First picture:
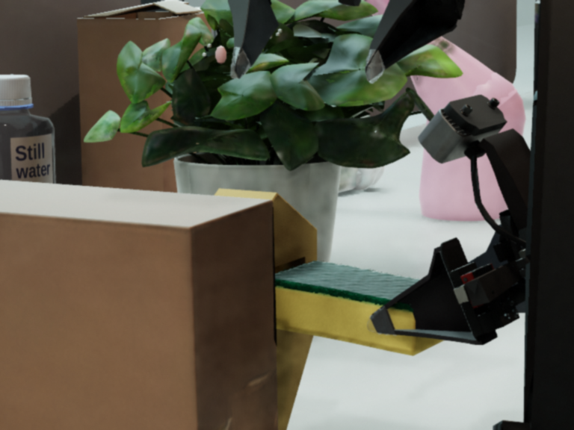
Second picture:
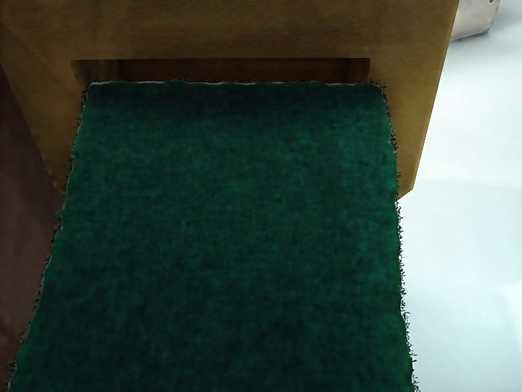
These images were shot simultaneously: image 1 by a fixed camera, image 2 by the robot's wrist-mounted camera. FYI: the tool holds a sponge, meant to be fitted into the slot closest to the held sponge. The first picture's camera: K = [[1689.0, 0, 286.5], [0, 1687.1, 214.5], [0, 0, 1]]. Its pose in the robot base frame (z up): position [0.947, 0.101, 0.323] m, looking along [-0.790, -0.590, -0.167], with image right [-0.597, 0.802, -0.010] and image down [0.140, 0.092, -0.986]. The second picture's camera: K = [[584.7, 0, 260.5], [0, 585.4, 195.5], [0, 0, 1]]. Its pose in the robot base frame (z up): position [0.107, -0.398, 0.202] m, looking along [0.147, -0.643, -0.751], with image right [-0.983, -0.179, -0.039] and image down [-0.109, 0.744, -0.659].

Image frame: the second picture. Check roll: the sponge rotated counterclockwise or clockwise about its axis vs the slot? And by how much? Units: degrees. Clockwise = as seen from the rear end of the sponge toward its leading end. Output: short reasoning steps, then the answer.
Across its leading end, its midline runs from [102, 118] to [375, 121]
Matched to the slot, that would run from [102, 120] to [375, 119]
So it's rolled about 1° clockwise
Final answer: clockwise, 1°

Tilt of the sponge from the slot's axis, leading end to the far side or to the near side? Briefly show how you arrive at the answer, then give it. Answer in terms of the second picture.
If it were straight, the sponge would be seen about 42° from end-on
It's seen about 46° from end-on
Its rear end leans 46 - 42 = 4° to the far side, so its leading end points to the near side
Final answer: near side

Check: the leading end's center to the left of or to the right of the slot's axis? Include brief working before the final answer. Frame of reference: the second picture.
Leading end at [238, 120], slot at [223, 110]
Gap along the axis ≈ 3.7 mm
Pushed straight in, it lands at [238, 110]
Its miss has a component of 15.3 px right
Scale that way ≈ 3.93 px/mm
Offset = 15.3 / 3.93 = 3.9 mm
Final answer: right

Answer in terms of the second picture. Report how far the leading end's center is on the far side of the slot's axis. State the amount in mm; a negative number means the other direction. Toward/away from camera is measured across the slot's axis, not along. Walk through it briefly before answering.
The second picture: leading end at [238, 120], slot at [223, 110]
The first picture: leading end at [286, 290], slot at [278, 291]
Let g be the gap along the axis, d the offset away from the second picture's camera, and s the offset to the right in the second picture
s ≈ 3.9 mm
In the second picture it looks 2.0 mm out along the axis: 0.65 g + 0.76 d - 0.01 s = 2.0
In the first picture it looks -0.9 mm across the axis (down is positive): 1.0 d - 0.09 s = -0.9
Solving: g = 3.8 mm, d = -0.5 mm
Final answer: -0.5
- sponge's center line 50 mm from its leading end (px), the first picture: [360, 304]
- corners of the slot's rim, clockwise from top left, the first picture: [249, 276], [305, 256], [305, 305], [250, 328]
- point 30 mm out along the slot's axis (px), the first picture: [322, 295]
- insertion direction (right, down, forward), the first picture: [-0.88, -0.07, 0.47]
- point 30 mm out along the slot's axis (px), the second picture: [213, 199]
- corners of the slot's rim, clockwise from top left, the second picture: [69, 59], [370, 56], [357, 154], [100, 154]
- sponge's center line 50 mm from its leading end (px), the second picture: [224, 301]
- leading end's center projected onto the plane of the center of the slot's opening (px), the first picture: [281, 290]
